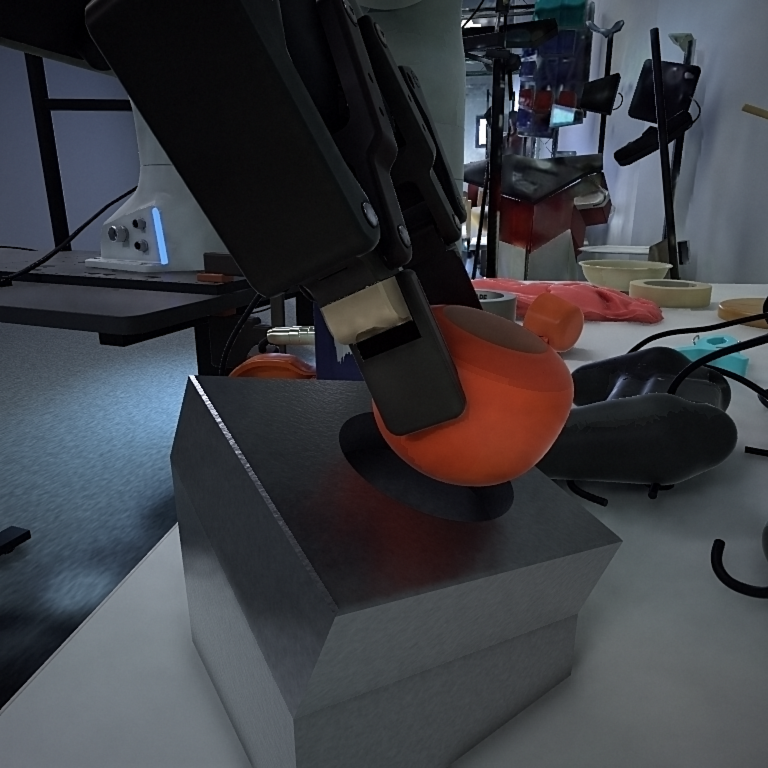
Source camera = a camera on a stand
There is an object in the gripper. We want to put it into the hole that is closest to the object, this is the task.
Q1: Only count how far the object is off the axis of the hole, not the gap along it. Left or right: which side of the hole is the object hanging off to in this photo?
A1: right
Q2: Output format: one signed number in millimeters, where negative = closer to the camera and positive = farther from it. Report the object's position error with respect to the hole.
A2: 5.2
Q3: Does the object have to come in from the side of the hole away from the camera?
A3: Yes
